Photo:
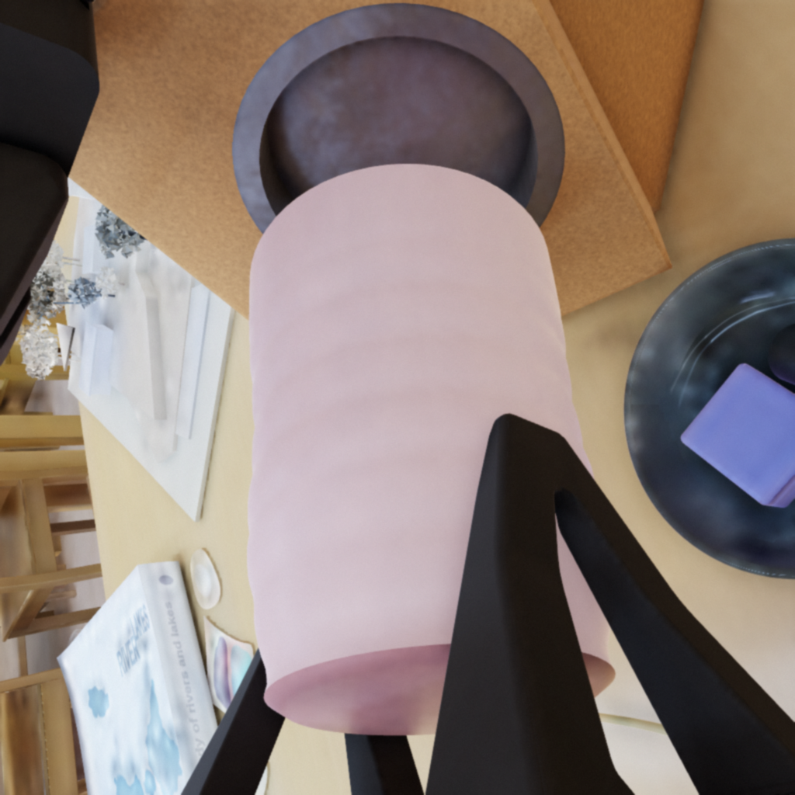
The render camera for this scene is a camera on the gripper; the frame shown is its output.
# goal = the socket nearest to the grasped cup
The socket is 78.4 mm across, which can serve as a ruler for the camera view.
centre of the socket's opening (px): [398, 177]
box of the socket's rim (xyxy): [259, 37, 537, 279]
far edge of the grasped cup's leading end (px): [399, 378]
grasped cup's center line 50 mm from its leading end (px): [412, 450]
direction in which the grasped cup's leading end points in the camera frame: [-0.05, -0.81, 0.58]
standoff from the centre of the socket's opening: 35 mm
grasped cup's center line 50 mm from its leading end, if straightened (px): [400, 447]
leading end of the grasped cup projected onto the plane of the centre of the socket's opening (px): [400, 205]
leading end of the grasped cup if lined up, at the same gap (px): [398, 261]
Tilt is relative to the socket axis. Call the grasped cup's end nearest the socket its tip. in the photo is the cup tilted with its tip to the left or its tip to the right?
left
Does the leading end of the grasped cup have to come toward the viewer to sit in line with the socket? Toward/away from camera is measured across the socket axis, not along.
yes
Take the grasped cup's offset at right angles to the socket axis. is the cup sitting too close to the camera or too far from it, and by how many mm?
too far from the camera, 9 mm
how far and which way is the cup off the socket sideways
1 mm right
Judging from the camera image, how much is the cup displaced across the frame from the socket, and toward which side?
1 mm toward the right
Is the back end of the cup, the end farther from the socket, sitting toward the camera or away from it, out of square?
Away from it
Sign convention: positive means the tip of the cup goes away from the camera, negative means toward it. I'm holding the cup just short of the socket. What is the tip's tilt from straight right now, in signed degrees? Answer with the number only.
-2
